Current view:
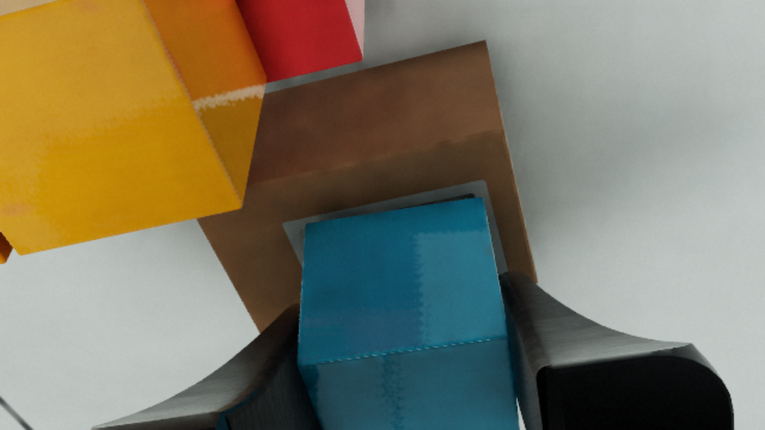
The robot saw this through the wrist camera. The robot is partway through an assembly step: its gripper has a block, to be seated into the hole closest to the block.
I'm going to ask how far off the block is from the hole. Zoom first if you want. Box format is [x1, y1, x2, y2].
[210, 30, 610, 430]
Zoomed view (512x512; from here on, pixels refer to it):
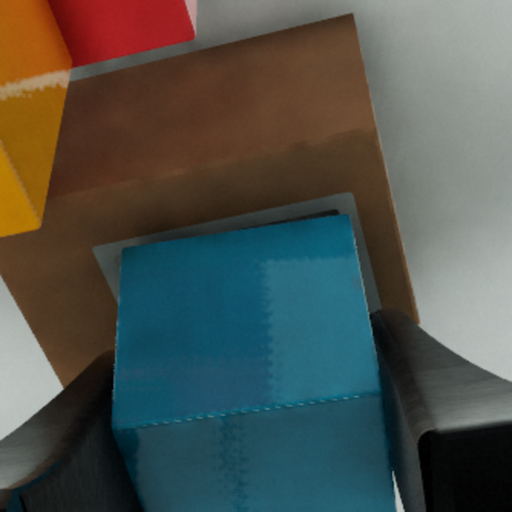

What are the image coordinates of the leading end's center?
[251, 308]

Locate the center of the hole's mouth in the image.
[252, 312]

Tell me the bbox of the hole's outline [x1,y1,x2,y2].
[112, 208, 379, 401]

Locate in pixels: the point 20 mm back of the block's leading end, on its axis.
[258, 393]

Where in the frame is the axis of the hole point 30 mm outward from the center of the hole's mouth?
[257, 441]

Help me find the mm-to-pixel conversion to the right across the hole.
5.4

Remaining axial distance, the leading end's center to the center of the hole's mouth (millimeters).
2.5 mm

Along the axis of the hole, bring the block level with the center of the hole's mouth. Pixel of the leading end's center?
[251, 299]

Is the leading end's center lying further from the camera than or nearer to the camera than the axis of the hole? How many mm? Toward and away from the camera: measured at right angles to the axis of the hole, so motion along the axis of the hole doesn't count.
3.5 mm nearer

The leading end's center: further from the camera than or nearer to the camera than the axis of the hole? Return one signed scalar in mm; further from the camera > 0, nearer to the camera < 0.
-3.5

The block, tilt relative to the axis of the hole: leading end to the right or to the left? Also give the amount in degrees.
1° left

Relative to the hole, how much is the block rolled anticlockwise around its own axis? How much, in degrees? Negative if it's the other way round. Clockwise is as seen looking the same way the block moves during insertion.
-5

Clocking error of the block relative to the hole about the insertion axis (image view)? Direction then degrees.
CW 5 deg

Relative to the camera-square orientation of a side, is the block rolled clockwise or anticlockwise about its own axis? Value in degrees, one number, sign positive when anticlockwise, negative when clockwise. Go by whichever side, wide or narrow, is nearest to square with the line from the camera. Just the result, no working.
6

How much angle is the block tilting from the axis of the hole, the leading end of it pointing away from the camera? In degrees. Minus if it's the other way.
-1

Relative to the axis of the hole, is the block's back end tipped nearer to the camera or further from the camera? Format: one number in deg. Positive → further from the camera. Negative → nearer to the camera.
1
